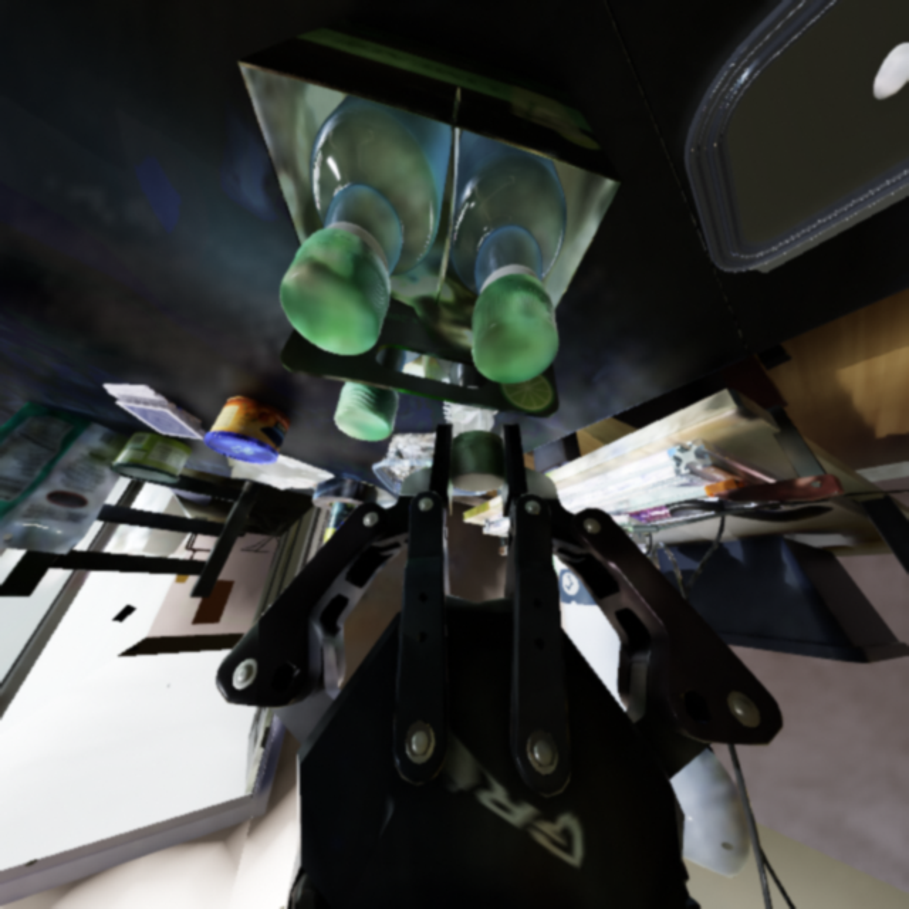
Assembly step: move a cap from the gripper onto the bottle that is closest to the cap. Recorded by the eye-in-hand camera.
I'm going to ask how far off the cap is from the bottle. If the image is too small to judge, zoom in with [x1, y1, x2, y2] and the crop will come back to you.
[430, 390, 580, 540]
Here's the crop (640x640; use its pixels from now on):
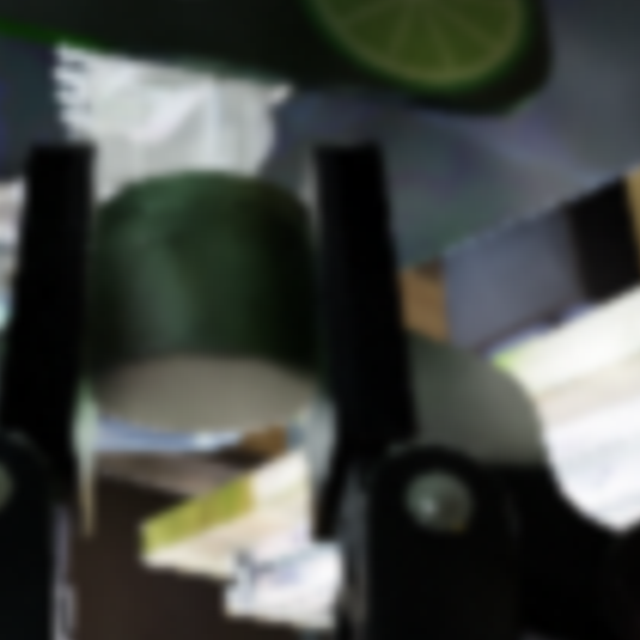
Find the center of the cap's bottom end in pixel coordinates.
(202, 229)
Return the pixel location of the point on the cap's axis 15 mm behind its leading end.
(201, 353)
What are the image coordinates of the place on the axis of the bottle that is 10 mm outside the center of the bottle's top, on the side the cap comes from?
(167, 292)
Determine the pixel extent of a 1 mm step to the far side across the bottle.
4.5
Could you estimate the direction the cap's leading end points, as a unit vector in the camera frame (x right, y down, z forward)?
[0.05, -0.89, 0.46]
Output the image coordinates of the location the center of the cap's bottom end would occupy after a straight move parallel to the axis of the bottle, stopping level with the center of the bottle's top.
(202, 206)
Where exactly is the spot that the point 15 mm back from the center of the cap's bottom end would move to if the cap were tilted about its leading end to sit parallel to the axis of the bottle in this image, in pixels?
(201, 352)
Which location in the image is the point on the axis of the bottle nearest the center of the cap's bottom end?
(168, 237)
